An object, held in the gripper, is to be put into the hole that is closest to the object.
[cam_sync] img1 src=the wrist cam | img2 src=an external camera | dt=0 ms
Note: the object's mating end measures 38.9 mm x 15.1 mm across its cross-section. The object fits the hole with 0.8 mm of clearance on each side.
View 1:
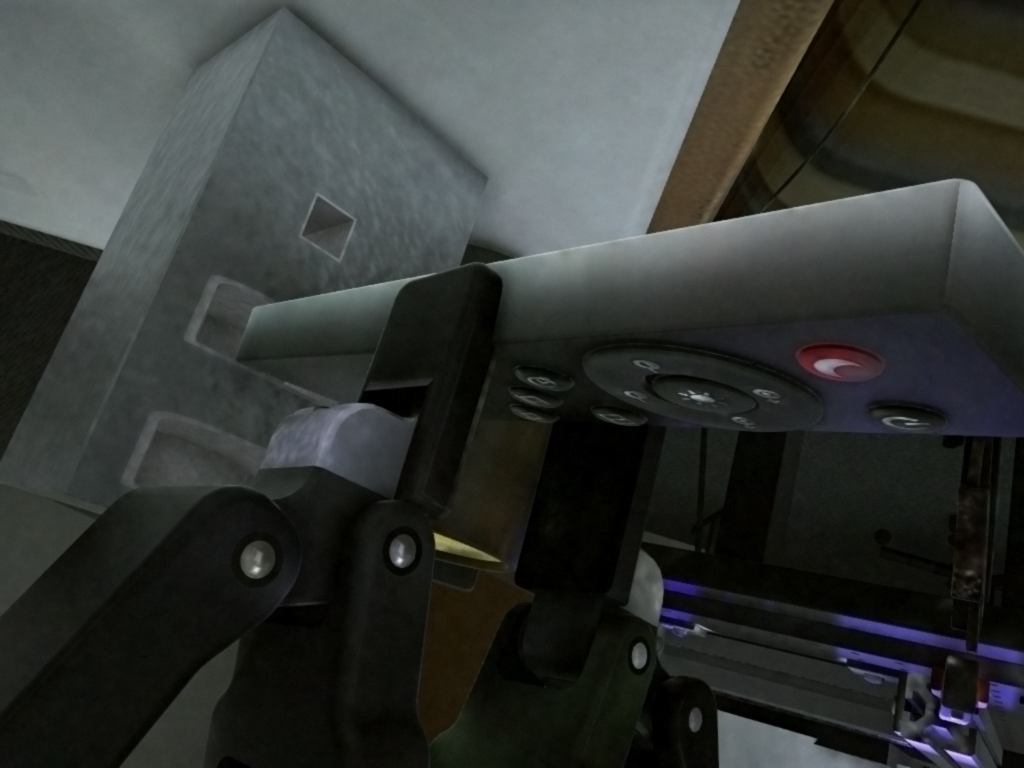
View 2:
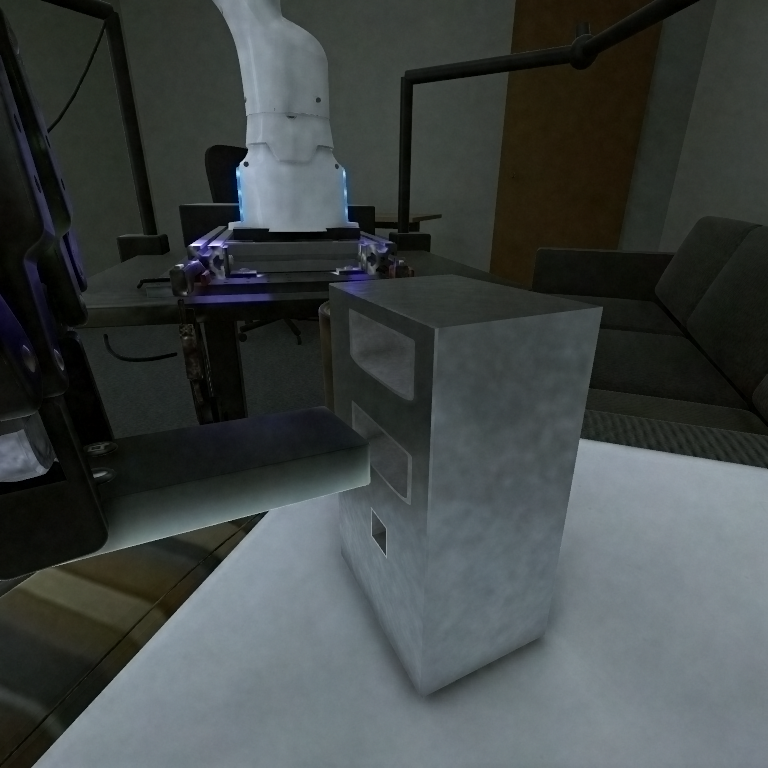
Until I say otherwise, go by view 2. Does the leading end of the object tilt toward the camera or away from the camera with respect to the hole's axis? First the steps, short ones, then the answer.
If it were straight, the object would be seen about 72° from end-on
It's seen about 69° from end-on
Its back end leans 72 - 69 = 3° toward the camera, so its leading end points away from the camera
Final answer: away

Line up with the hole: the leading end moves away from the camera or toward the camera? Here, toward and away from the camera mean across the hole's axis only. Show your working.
View 2: leading end at (346, 442), hole at (378, 449)
View 1: leading end at (315, 361), hole at (281, 346)
Let g be the gap along the axis, d the offset away from view 2's camera, and s the offset downward in view 2
s ≈ -4.5 mm
In view 2 it looks 9.7 mm out along the axis: 0.93 g + 0.37 d + 0.01 s = 9.7
In view 1 it looks 7.2 mm out along the axis: 0.49 g + 0.87 d + 0.03 s = 7.2
Solving: g = 9.2 mm, d = 3.3 mm
Final answer: toward

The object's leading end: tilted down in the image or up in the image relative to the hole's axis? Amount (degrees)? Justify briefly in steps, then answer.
Leading end at (346, 442)
50 mm back along its center line: (183, 476)
If it were straight, that would be at (184, 480)
The difference has a component of 3.4 px up in the image
At about 3.53 px/mm, that's 3.4 / 3.53 = 1.0 mm
Its back end leans asin(1.0 / 50) = 1° that way, so its leading end points down in the image
Final answer: 1 degree down

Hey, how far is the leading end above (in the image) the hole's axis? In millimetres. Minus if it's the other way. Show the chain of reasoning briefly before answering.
Leading end at (346, 442), hole at (378, 449)
Gap along the axis ≈ 9.2 mm
Pushed straight in, it lands at (371, 437)
Its miss has a component of 13.6 px up in the image
Scale that way ≈ 2.99 px/mm
Offset = 13.6 / 2.99 = 4.5 mm
Final answer: 4.5

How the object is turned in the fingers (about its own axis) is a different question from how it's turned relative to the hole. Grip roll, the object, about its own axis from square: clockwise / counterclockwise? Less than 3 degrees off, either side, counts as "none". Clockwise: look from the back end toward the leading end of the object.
counterclockwise

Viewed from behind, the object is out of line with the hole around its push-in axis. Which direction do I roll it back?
Clockwise

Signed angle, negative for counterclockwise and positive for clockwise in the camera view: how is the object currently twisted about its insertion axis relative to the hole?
-4°
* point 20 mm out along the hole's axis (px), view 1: (326, 340)
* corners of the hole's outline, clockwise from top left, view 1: (221, 275), (357, 351), (336, 409), (193, 340)
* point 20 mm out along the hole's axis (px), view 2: (320, 463)
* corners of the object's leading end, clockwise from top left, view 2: (324, 404), (372, 443), (372, 488), (326, 442)
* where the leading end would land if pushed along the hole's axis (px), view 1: (295, 363)

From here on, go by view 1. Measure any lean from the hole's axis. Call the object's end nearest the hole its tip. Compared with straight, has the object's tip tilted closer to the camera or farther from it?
Farther from the camera.

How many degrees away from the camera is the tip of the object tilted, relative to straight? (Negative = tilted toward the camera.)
3°
